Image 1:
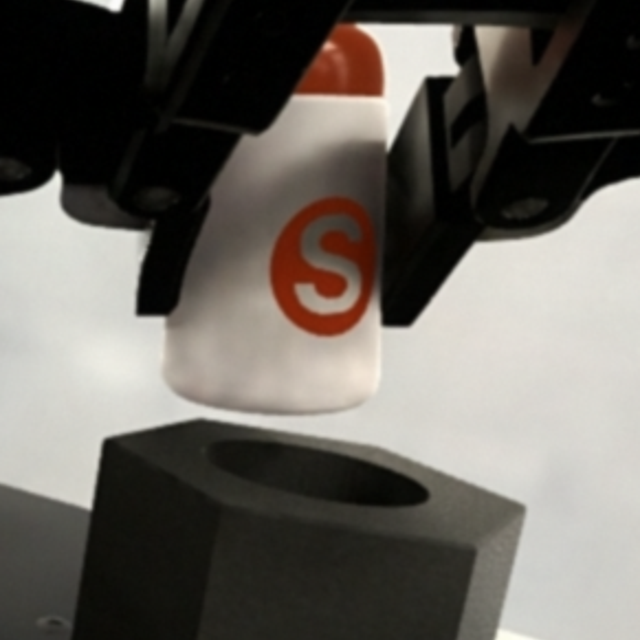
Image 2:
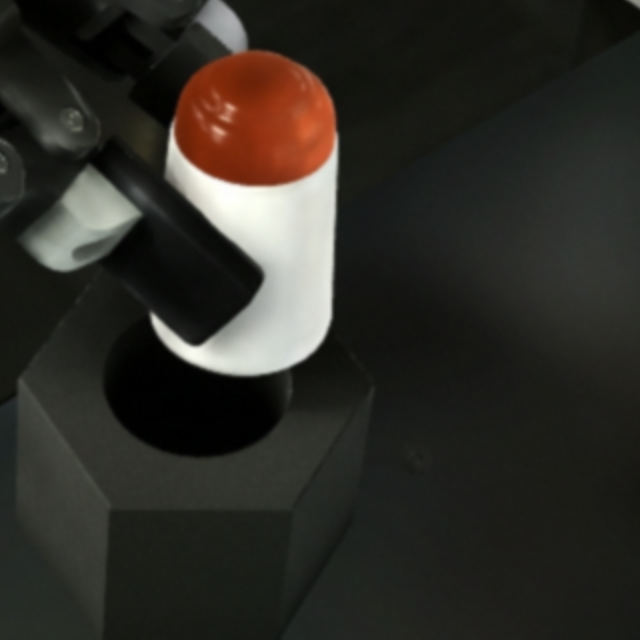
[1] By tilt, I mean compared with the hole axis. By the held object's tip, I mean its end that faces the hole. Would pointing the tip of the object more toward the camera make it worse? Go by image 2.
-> Yes
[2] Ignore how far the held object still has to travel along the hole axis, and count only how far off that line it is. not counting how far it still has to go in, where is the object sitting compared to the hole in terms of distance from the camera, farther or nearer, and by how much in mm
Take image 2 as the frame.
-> farther, 7 mm
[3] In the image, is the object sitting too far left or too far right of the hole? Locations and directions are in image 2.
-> Right
